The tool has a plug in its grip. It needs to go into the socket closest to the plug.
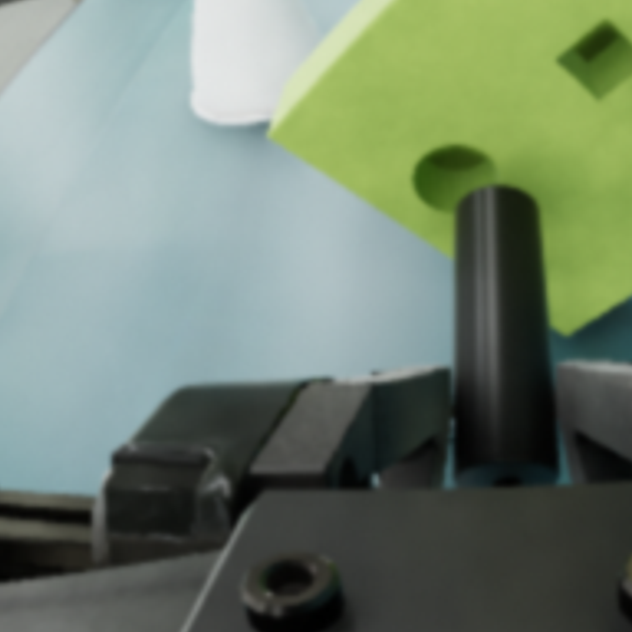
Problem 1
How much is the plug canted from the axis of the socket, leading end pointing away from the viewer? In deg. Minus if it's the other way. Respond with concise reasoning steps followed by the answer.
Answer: Leading end at (497, 213)
50 mm back along its center line: (504, 386)
If it were straight, that would be at (506, 368)
The difference has a component of 19.2 px away from the viewer
At about 2.83 px/mm, that's 19.2 / 2.83 = 6.8 mm
Its tail end leans asin(6.8 / 50) = 8° that way, so its leading end points toward the viewer
So: -8
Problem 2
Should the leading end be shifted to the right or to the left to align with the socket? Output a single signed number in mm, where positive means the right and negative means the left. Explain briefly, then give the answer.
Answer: Leading end at (497, 213), socket at (456, 180)
Gap along the axis ≈ 12.3 mm
Pushed straight in, it lands at (495, 183)
Its miss has a component of 38.9 px to the right
Scale that way ≈ 3.75 px/mm
Offset = 38.9 / 3.75 = 10.4 mm
So: -10.4
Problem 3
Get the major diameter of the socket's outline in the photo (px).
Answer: 87
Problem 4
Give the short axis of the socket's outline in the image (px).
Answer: 68
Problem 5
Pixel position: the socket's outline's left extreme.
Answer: (412, 182)
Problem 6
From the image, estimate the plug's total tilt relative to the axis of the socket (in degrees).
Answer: 8
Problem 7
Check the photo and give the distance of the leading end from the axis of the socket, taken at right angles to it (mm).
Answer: 10.5
